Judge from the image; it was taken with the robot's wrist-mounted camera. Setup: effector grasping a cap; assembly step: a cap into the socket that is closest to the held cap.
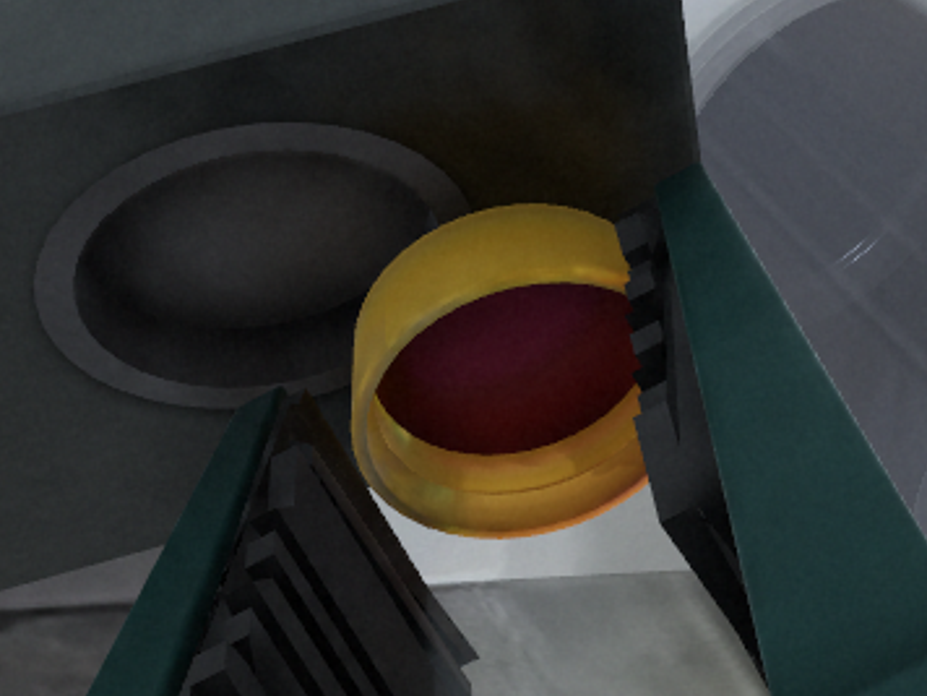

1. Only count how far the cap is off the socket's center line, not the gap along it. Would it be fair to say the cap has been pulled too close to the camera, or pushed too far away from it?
pushed

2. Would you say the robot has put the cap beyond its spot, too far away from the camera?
Yes

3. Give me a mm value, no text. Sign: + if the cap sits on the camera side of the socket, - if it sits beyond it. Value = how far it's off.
-7.0

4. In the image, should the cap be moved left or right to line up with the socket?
Left

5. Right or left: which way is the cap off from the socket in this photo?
It's off to the right.

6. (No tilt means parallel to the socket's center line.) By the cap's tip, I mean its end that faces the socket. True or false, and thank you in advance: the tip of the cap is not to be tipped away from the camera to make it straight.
True

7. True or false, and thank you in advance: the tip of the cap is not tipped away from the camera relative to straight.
False
